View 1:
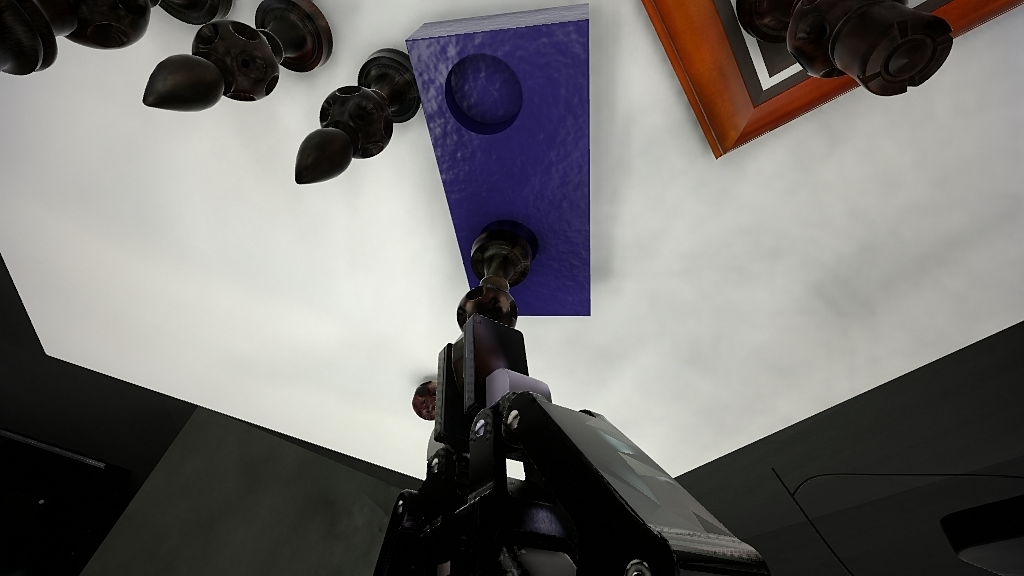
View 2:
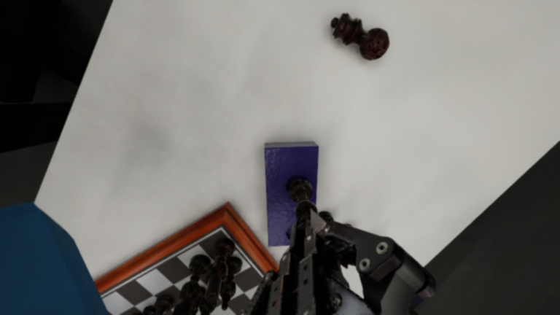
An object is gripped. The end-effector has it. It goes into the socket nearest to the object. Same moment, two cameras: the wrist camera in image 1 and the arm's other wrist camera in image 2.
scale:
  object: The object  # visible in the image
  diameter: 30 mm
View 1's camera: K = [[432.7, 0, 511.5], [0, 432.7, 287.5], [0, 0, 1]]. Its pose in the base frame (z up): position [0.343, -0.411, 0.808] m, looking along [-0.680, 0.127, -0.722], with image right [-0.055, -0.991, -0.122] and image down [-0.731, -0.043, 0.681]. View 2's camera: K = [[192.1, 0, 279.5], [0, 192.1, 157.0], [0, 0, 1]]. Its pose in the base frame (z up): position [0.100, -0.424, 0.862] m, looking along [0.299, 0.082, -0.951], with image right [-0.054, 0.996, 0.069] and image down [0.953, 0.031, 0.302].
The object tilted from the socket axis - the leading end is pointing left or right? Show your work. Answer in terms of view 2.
Leading end at (299, 189)
30 mm back along its center line: (303, 203)
If it were straight, that would be at (304, 201)
The difference has a component of 1.6 px left
At about 0.89 px/mm, that's 1.6 / 0.89 = 1.8 mm
Its tail end leans asin(1.8 / 30) = 3° that way, so its leading end points right
Answer: right
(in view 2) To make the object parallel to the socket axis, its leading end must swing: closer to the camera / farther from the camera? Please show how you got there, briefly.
If it were straight, the object would be seen about 29° from end-on
It's seen about 32° from end-on
Its tail end leans 32 - 29 = 3° farther from the camera, so its leading end points closer to the camera
Answer: farther
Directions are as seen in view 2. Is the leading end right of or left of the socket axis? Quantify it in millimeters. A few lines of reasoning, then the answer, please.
Leading end at (299, 189), socket at (297, 185)
Gap along the axis ≈ 8.1 mm
Pushed straight in, it lands at (298, 186)
Its miss has a component of 1.1 px right
Scale that way ≈ 0.76 px/mm
Offset = 1.1 / 0.76 = 1.4 mm
Answer: right, 1.4 mm
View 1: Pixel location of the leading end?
(502, 254)
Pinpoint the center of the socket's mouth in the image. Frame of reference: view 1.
(507, 245)
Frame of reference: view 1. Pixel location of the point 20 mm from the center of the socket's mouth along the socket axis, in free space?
(502, 271)
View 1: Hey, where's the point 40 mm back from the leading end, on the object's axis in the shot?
(491, 307)
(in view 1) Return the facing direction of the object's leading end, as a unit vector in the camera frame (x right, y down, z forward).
[0.09, -0.62, 0.78]
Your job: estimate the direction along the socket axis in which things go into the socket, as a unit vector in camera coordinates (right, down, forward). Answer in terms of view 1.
[0.12, -0.68, 0.72]
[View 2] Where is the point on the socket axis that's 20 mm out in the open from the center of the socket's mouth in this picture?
(300, 193)
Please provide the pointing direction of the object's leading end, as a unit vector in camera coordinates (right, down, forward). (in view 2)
[-0.03, -0.37, 0.93]
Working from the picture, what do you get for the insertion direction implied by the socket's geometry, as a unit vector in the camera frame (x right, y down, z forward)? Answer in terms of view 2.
[-0.07, -0.30, 0.95]
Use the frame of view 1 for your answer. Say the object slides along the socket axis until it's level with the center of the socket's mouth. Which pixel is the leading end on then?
(504, 244)
